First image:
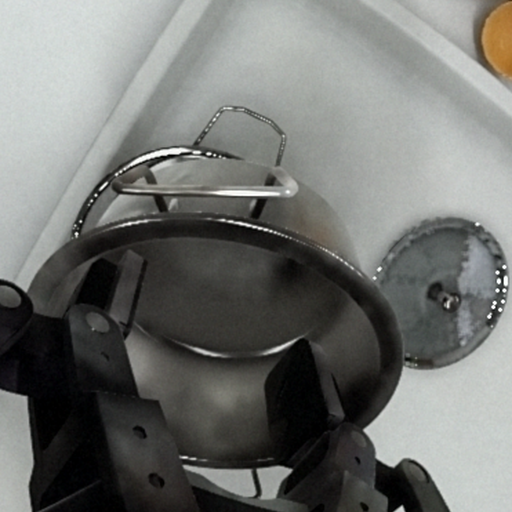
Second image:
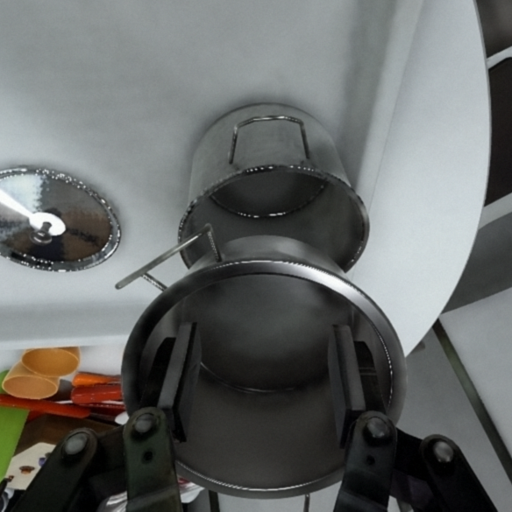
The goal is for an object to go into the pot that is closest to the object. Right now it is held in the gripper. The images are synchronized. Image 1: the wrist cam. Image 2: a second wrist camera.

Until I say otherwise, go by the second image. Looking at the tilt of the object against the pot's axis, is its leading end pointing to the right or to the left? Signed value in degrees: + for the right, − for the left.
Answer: 3
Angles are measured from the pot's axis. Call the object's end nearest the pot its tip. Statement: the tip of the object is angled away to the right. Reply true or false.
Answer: true
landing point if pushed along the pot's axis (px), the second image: [261, 263]
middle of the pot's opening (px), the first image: [186, 268]
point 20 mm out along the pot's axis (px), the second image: [279, 275]
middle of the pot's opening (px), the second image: [275, 244]
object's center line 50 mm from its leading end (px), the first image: [203, 393]
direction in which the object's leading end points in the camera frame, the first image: [0.13, -0.42, 0.90]
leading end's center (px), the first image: [224, 271]
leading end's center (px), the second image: [266, 319]
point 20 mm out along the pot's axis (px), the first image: [184, 282]
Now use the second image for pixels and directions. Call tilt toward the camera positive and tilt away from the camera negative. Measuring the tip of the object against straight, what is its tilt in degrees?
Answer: -25°
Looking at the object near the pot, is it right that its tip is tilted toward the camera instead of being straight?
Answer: No
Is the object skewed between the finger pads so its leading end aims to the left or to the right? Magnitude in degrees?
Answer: left, 1°
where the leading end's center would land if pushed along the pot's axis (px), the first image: [220, 248]
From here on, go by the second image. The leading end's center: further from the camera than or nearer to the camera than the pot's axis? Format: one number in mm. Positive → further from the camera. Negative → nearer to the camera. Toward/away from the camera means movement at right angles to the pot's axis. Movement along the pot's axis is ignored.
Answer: 13.3
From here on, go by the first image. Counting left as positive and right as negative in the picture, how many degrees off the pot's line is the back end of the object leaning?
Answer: 8°
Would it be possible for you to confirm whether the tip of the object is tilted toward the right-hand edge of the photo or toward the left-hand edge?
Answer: It is tilted toward the right-hand edge.
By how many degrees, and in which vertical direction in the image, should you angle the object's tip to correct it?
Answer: 24° down
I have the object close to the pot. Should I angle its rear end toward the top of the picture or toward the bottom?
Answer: Top
